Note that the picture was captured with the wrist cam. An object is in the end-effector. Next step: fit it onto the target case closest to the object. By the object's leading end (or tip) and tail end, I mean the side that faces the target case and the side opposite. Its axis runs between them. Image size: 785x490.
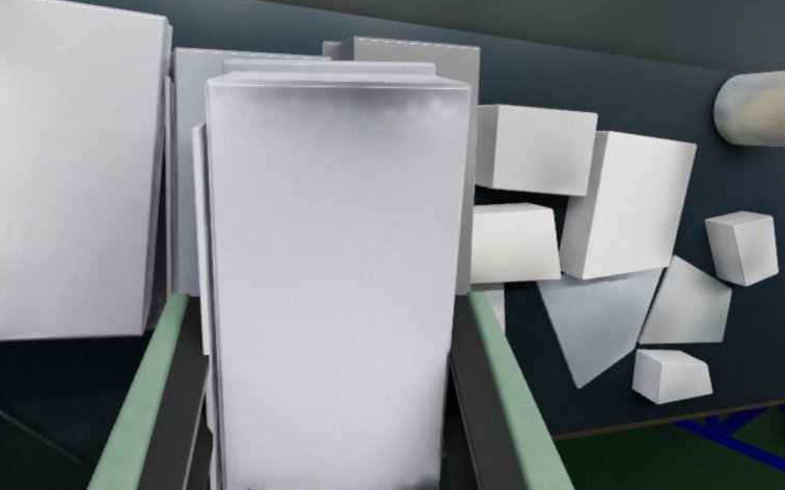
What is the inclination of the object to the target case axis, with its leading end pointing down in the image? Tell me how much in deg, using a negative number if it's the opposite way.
-9
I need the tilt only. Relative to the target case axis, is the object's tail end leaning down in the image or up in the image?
Down
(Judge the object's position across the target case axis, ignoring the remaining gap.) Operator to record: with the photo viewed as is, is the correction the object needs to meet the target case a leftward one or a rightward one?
Leftward
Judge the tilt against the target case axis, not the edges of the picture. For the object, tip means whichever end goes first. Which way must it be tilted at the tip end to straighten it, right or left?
left
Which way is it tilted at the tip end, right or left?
right
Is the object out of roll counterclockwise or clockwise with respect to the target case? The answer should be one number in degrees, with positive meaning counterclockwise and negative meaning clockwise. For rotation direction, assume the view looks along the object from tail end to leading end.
1
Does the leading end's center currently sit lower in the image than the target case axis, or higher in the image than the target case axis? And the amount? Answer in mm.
Lower, 11.6 mm
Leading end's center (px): (327, 263)
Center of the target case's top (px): (252, 205)
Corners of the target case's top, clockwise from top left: (162, 46), (333, 56), (329, 343), (166, 364)
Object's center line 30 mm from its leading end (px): (329, 325)
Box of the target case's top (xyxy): [162, 46, 333, 364]
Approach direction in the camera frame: [-0.30, -0.07, 0.95]
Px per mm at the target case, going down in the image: 3.0
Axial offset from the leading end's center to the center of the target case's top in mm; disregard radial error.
Unclear when looking along the axis: roughly 19 to 36 mm. A look from the side would help.
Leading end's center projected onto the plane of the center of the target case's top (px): (302, 236)
